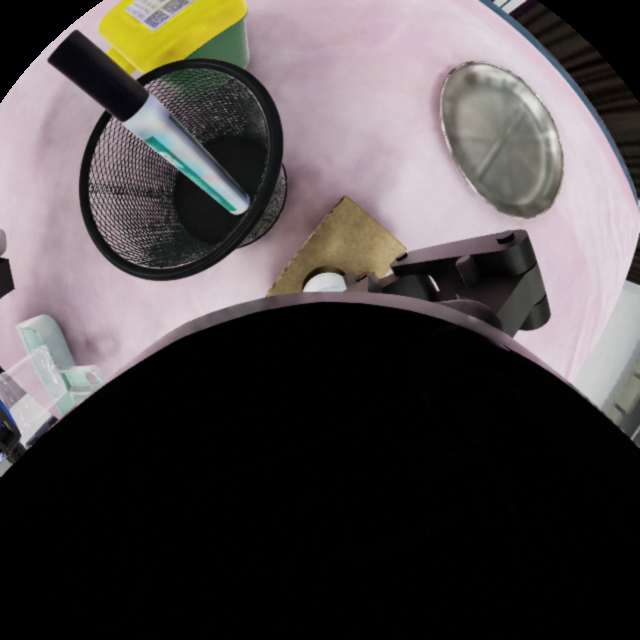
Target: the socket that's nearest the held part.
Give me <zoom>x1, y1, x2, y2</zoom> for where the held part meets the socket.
<zoom>260, 240, 370, 350</zoom>
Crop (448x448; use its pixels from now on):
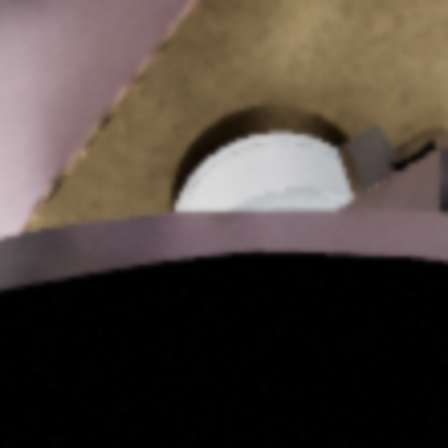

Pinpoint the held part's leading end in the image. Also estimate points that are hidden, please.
(275, 228)

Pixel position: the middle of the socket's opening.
(272, 205)

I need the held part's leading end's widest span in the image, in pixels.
204 px

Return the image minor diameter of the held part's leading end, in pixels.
182 px

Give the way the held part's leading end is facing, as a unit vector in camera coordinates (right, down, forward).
[-0.09, -0.51, 0.86]

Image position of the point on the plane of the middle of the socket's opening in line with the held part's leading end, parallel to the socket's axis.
(273, 219)

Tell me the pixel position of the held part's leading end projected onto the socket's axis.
(274, 213)

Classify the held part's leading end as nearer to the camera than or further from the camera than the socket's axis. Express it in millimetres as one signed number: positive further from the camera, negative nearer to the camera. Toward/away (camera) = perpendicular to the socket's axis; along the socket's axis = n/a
2.1

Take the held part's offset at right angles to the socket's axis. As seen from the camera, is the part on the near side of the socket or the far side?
far

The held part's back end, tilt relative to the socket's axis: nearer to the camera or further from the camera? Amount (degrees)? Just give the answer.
Further, 10.1 deg

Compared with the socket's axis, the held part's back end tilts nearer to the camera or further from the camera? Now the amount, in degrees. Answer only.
Further, 10.1 deg

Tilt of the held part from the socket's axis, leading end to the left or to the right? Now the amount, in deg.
0.0 deg
